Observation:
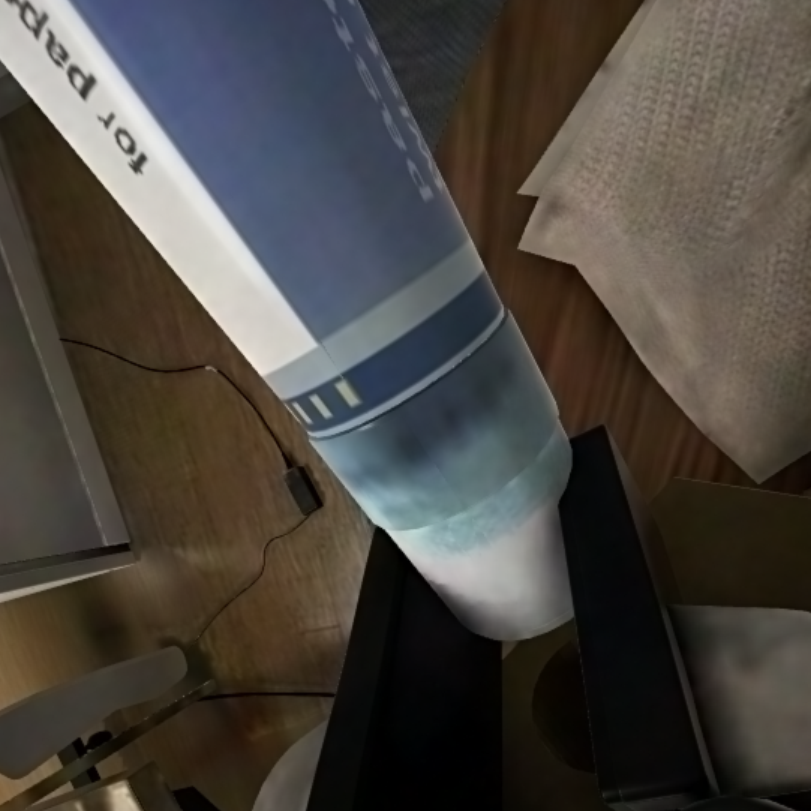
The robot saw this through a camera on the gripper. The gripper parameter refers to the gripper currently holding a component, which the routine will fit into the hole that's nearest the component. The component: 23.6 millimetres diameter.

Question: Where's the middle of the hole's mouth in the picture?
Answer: (605, 690)
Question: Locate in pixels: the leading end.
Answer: (535, 574)
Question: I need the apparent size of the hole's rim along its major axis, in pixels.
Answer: 164
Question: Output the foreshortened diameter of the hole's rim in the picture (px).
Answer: 142
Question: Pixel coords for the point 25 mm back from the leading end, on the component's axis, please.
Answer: (434, 416)
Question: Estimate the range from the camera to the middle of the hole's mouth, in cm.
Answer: 8.0 cm
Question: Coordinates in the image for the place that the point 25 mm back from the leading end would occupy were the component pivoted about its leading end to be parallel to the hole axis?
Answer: (437, 414)
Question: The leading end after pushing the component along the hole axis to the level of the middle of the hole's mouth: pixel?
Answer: (599, 680)
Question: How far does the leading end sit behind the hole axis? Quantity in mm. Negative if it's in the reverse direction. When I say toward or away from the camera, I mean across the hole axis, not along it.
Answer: 2
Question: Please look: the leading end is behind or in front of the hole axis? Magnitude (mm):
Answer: 2 mm behind
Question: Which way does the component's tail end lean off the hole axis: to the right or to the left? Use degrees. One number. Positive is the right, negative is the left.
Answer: -0.9
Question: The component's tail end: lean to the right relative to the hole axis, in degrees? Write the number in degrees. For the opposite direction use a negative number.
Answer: -0.9
